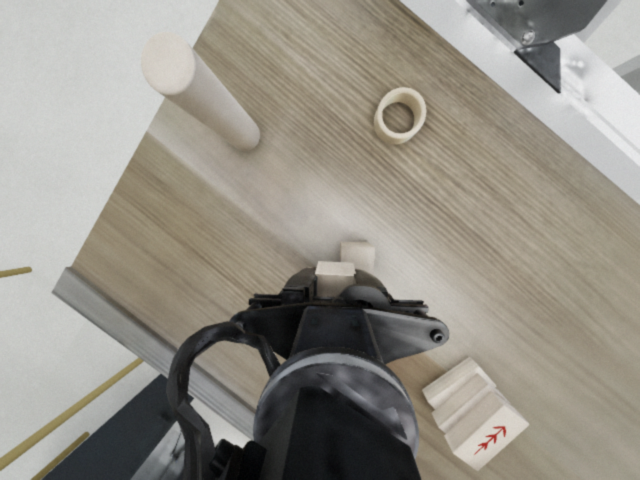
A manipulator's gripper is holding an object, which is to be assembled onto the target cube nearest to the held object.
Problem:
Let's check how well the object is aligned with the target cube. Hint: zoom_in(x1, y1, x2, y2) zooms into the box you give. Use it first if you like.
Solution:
zoom_in(260, 200, 410, 350)
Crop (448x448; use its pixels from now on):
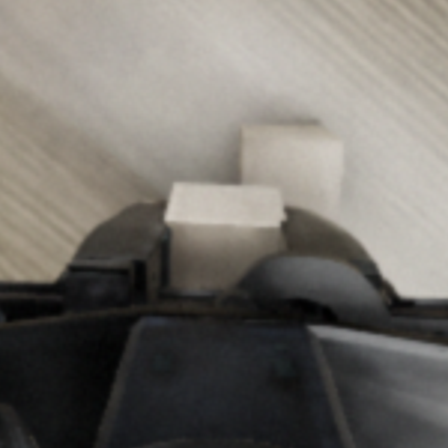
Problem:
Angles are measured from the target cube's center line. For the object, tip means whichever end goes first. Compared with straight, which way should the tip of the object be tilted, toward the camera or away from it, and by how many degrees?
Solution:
Away from the camera, 4°
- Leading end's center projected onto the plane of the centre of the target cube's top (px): [223, 225]
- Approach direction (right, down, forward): [0.07, -0.12, 0.99]
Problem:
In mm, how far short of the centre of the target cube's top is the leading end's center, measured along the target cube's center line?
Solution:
Hard to tell from this far: about 3 to 21 mm. A closer look would help.
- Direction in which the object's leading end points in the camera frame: [0.08, -0.20, 0.98]
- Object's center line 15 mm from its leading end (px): [223, 256]
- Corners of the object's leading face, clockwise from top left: [173, 182], [278, 186], [272, 283], [172, 277]
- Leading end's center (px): [223, 233]
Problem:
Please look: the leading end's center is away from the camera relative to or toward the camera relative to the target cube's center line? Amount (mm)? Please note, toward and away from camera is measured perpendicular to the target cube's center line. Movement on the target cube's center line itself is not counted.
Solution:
Away, 6.6 mm
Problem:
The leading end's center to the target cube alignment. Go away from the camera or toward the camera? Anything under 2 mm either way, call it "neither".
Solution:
Toward
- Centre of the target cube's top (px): [291, 187]
